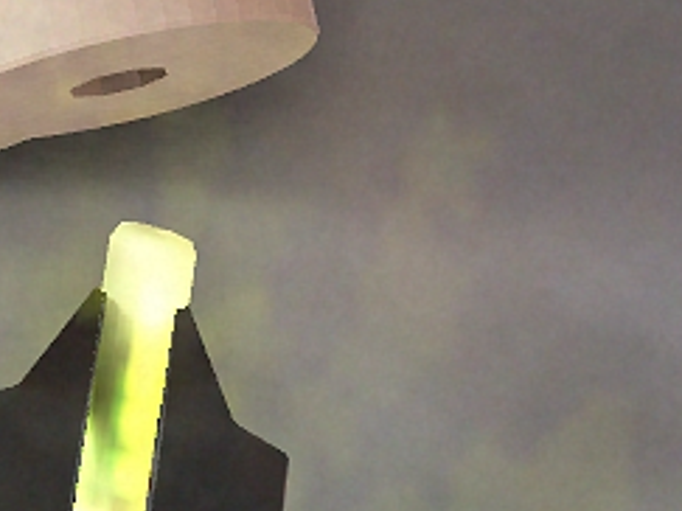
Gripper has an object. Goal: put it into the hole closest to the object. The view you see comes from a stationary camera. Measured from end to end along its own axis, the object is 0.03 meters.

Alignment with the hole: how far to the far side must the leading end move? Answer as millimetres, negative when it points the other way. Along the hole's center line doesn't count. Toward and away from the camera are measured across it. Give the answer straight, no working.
6.3

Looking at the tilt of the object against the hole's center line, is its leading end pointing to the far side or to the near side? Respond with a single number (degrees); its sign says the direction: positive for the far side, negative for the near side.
-14

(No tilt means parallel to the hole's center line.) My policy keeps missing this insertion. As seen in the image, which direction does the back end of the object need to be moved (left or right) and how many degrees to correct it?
Right, 21 degrees

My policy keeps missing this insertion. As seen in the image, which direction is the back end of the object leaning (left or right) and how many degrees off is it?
Left, 21 degrees

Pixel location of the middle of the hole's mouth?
(118, 82)

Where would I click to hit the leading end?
(153, 226)

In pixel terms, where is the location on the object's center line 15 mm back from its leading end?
(130, 376)

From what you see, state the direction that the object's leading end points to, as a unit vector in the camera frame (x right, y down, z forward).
[0.15, -0.99, -0.07]

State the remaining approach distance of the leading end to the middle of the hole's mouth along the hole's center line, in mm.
16.2 mm

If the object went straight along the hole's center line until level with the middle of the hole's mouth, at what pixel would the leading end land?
(117, 69)
